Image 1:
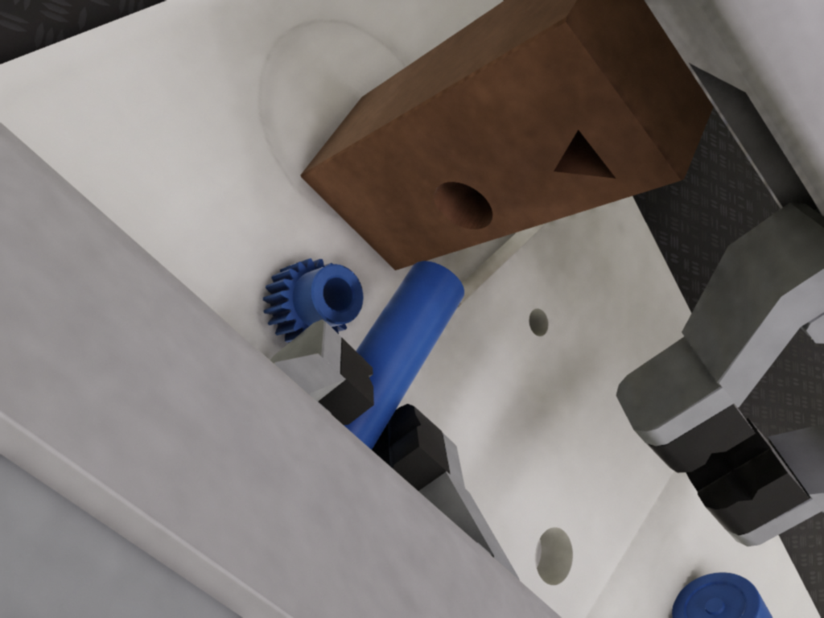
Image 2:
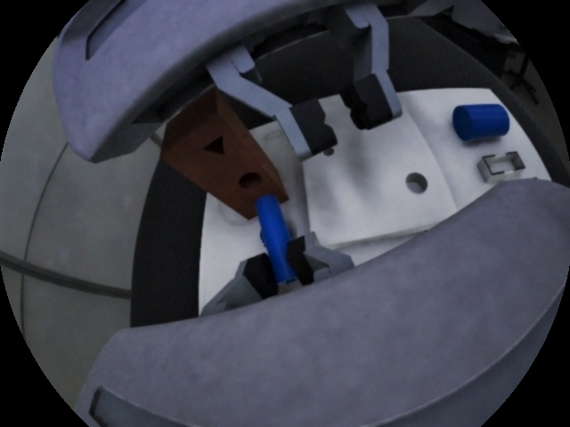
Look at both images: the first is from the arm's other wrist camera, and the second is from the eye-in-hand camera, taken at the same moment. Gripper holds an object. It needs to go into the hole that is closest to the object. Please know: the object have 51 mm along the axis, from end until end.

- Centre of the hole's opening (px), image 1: (462, 206)
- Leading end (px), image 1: (438, 280)
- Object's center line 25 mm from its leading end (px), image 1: (388, 360)
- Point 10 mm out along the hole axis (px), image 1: (445, 234)
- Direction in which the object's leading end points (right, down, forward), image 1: [0.47, -0.74, 0.48]
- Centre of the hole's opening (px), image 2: (250, 181)
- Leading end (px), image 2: (266, 201)
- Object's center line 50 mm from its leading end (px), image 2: (290, 281)
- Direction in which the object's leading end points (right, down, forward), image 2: [-0.29, -0.84, 0.46]
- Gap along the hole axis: 19.7 mm
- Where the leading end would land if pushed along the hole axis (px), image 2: (258, 178)
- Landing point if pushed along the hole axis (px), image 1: (472, 223)

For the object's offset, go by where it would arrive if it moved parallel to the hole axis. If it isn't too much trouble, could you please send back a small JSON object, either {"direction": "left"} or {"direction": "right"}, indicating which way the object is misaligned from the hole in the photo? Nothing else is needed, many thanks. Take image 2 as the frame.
{"direction": "right"}

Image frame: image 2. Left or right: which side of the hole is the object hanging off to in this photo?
right

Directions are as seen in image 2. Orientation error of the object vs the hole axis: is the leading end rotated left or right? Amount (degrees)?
Right, 1°

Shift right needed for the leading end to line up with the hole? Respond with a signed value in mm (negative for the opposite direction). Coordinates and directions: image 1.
-4.2
